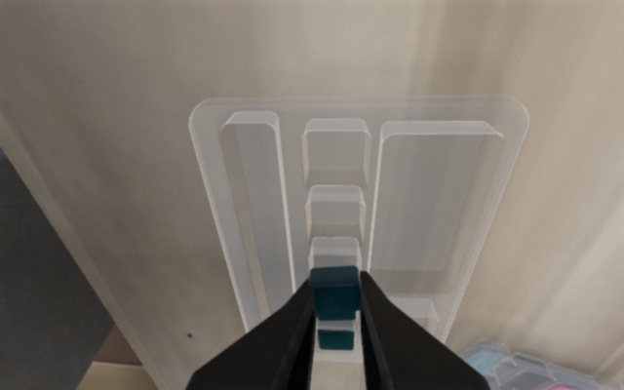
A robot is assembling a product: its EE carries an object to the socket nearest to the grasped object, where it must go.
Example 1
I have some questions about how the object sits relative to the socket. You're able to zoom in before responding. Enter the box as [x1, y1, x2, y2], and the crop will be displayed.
[290, 240, 390, 340]
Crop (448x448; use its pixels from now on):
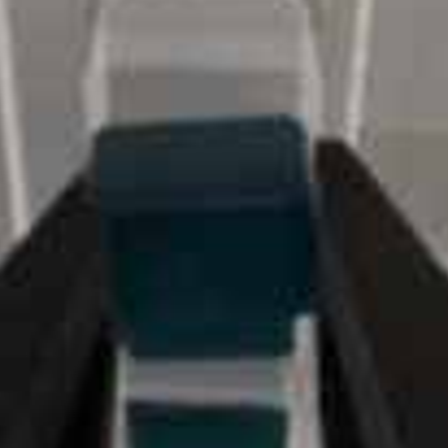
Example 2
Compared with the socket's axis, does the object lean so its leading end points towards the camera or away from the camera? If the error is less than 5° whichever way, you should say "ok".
ok
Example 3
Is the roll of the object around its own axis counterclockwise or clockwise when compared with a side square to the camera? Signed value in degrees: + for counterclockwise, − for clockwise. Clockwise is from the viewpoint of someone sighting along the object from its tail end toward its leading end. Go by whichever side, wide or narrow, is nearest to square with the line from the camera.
6
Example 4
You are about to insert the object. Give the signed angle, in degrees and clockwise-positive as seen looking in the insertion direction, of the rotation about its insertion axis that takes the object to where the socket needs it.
+7°
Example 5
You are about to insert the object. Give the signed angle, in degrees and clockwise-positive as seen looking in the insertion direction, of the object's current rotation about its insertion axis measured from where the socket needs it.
-7°
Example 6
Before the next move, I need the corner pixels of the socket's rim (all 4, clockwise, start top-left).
[82, 66], [326, 72], [311, 232], [91, 225]
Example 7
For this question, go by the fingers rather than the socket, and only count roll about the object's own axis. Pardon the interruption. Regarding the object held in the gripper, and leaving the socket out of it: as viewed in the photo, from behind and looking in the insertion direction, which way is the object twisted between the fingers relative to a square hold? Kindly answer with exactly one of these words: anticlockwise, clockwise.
anticlockwise
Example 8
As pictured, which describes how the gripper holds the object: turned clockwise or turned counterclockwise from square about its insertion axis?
It's held turned counterclockwise from square.
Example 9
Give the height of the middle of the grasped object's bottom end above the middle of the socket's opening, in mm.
1.2
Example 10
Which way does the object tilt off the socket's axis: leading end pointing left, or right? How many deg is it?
0°
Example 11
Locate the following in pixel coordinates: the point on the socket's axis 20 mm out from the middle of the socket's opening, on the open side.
[201, 338]
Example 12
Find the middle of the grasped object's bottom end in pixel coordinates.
[207, 176]
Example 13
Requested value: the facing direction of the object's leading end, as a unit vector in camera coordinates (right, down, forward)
[0.06, -0.63, 0.78]
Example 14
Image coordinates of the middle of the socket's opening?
[202, 153]
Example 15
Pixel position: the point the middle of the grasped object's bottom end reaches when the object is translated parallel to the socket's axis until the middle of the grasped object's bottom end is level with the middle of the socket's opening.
[207, 166]
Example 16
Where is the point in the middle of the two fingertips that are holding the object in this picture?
[216, 199]
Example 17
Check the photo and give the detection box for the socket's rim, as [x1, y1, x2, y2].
[82, 66, 326, 232]
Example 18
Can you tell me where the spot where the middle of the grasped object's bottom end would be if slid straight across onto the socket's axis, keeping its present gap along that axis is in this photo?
[202, 162]
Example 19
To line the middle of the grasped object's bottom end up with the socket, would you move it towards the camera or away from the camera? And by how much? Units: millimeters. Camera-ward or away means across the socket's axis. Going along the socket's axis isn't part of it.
2.0 mm towards
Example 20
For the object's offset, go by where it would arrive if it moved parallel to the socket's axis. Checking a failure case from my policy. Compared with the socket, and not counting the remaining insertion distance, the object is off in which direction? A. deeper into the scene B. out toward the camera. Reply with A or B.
A
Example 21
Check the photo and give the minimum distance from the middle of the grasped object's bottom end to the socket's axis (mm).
2.1
